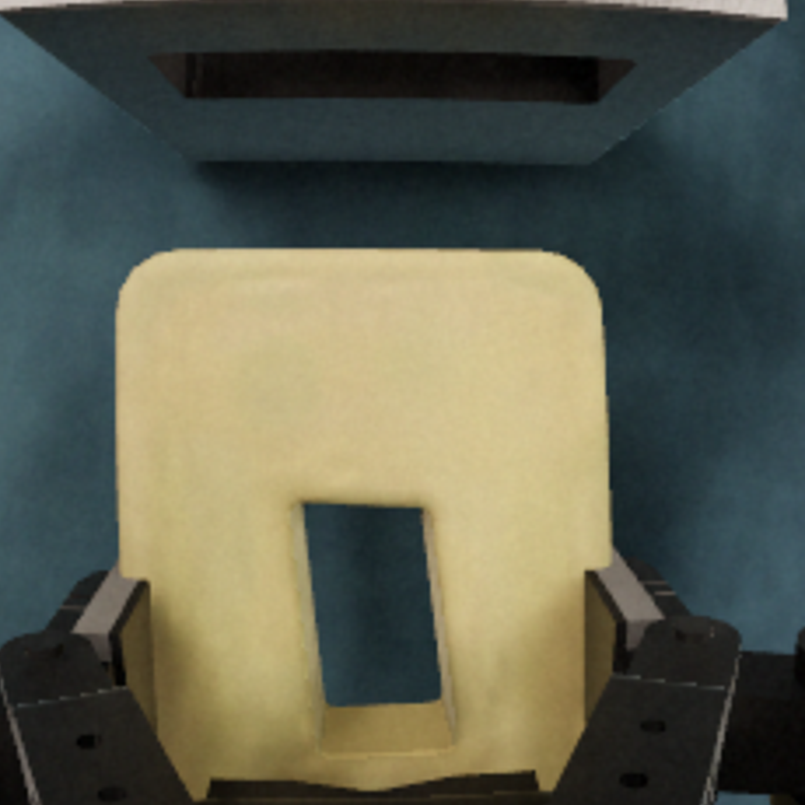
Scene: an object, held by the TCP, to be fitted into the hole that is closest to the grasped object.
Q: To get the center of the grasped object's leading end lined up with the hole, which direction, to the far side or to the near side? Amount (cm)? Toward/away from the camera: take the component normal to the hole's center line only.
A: Can't tell exactly from this view: probably between 0.70 cm to the near side and 0.30 cm to the far side. A closer look or another angle would help.
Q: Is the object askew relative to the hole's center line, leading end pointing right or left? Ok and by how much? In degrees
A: 0°
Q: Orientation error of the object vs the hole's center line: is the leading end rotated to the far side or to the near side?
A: Far side
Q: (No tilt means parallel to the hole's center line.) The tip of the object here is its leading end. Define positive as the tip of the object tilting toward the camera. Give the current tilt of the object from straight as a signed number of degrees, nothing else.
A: -7
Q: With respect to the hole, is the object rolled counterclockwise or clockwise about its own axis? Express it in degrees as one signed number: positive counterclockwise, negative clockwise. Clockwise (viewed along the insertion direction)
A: -1
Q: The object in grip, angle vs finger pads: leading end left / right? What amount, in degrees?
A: 1° right
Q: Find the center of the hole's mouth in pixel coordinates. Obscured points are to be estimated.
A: (392, 77)
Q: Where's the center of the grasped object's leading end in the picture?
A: (359, 264)
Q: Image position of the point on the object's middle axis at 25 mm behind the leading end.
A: (359, 422)
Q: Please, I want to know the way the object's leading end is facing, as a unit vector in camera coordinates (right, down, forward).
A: [0.00, -0.99, 0.10]
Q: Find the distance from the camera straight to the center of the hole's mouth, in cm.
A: 15.2 cm
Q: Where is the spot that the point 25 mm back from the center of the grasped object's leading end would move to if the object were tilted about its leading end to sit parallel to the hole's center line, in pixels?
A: (358, 421)
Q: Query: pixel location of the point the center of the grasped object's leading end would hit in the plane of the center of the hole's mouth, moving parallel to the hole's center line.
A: (362, 80)
